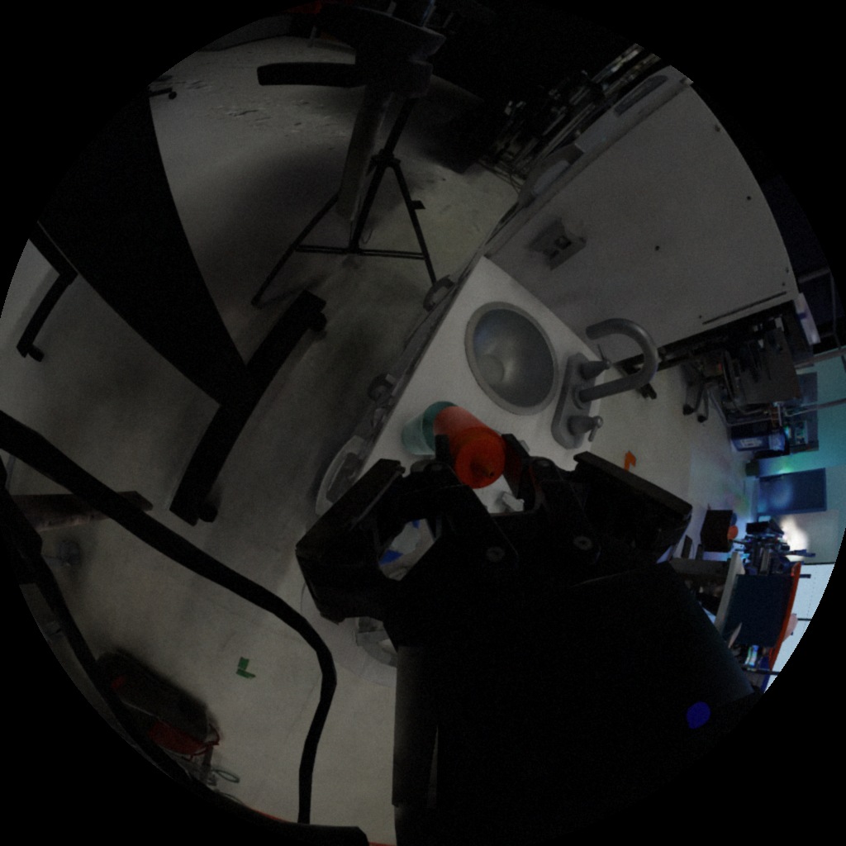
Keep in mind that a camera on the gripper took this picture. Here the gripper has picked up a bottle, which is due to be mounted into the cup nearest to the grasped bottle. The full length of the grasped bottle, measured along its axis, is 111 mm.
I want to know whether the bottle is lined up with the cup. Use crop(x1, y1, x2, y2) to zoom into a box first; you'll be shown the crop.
crop(380, 300, 590, 510)
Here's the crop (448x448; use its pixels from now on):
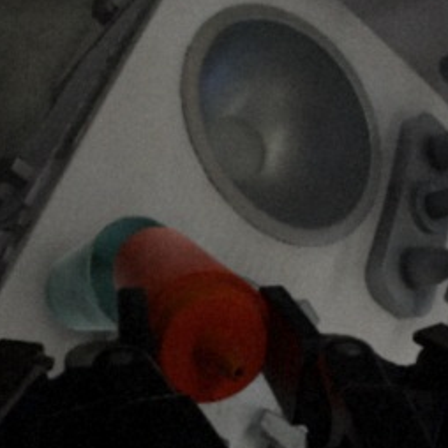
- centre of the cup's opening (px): (141, 272)
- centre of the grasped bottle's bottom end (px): (157, 271)
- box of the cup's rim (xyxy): [90, 219, 188, 327]
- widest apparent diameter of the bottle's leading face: 90 px
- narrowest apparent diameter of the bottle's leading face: 86 px
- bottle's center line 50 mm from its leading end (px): (182, 305)
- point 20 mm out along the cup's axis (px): (165, 265)
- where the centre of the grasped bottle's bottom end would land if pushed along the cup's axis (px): (138, 276)

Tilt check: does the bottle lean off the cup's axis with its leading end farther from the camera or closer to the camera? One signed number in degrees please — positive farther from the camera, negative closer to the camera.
24

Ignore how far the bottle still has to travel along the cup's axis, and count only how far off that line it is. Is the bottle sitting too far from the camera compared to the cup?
No

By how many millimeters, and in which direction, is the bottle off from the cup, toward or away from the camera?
2.0 mm toward the camera

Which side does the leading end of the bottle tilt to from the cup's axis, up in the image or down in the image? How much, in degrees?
up, 14°

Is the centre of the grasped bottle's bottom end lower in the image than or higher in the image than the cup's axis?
lower

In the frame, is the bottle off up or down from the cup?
down

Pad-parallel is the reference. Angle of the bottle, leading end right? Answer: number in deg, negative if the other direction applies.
-3
